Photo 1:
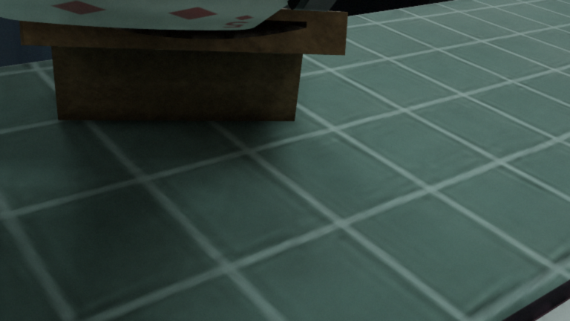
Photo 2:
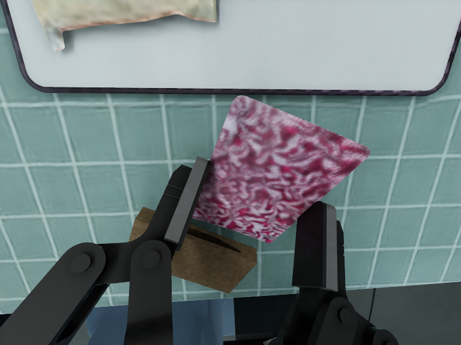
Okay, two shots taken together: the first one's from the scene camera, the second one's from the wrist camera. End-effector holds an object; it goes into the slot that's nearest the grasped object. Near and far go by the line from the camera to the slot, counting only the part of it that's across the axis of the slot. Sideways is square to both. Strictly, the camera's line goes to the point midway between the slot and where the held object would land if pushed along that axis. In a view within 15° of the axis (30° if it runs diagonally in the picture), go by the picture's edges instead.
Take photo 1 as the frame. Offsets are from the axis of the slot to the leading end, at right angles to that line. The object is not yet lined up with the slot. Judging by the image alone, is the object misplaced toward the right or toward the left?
Toward the left
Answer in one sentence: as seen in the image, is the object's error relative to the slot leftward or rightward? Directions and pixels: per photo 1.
Its error is leftward.
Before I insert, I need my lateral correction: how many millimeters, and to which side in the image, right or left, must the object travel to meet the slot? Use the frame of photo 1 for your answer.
15 mm, right
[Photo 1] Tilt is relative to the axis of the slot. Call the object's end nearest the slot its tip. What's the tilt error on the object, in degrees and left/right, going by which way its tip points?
4° left
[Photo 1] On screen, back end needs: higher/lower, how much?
Lower, 11°
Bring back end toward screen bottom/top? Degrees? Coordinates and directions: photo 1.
Toward screen bottom, 11°
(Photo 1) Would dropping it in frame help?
Yes
